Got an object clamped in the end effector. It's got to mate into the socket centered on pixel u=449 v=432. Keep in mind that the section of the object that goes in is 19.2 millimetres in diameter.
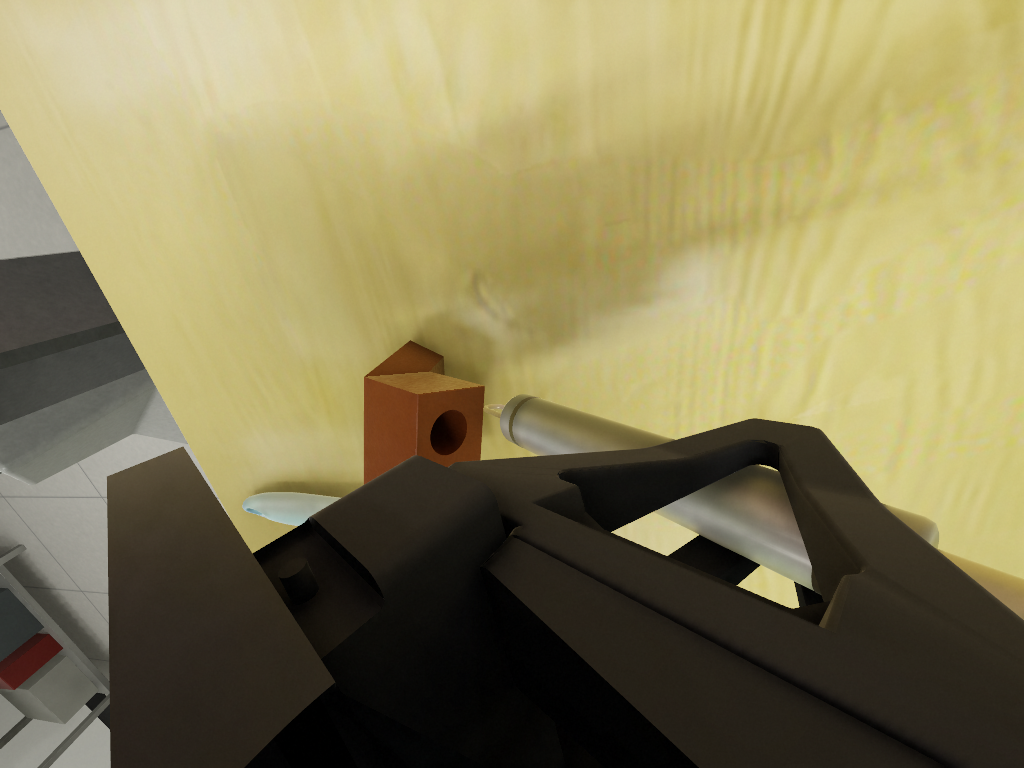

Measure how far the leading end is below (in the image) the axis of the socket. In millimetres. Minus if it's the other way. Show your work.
Leading end at (489, 406), socket at (449, 432)
Gap along the axis ≈ 15.5 mm
Pushed straight in, it lands at (465, 398)
Its miss has a component of 37.1 px up in the image
Scale that way ≈ 2.29 px/mm
Offset = 37.1 / 2.29 = 16.2 mm
Answer: -16.2

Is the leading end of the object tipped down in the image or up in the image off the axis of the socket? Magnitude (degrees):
up, 4°

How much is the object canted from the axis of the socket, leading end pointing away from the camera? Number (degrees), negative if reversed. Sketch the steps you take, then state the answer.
If it were straight, the object would be seen about 47° from end-on
It's seen about 35° from end-on
Its back end leans 47 - 35 = 12° towards the camera, so its leading end points away from the camera
Answer: 12

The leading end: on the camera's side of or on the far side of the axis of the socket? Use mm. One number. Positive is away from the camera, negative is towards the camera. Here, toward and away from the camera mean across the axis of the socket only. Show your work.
Leading end at (489, 406), socket at (449, 432)
Gap along the axis ≈ 15.5 mm
Pushed straight in, it lands at (465, 398)
Its miss has a component of 3.7 px away from the camera
Scale that way ≈ 1.67 px/mm
Offset = 3.7 / 1.67 = 2.2 mm
Answer: 2.2
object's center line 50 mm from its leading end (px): (573, 439)
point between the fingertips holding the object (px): (789, 469)
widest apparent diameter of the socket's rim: 47 px
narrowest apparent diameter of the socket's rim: 34 px
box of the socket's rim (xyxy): [430, 409, 467, 455]
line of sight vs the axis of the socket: 43°
